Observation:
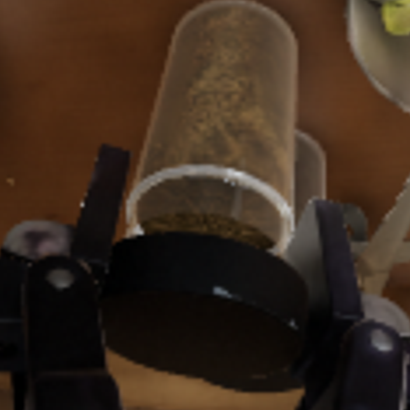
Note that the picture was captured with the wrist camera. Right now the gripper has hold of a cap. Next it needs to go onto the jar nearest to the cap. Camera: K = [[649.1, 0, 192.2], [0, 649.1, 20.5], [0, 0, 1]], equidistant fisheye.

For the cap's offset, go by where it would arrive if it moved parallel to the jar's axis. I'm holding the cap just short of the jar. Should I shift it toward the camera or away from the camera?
I should shift it away from the camera.
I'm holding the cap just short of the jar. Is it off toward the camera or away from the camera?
It's off toward the camera.
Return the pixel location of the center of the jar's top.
(208, 228)
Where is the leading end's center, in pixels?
(200, 288)
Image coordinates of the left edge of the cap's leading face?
(96, 270)
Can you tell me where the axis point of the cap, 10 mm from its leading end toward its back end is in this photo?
(193, 331)
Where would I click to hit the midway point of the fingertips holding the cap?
(213, 202)
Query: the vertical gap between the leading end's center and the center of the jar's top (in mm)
28.1 mm
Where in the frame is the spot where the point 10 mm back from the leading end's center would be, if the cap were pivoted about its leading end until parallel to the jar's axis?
(194, 329)
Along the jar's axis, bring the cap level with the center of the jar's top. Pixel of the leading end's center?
(215, 189)
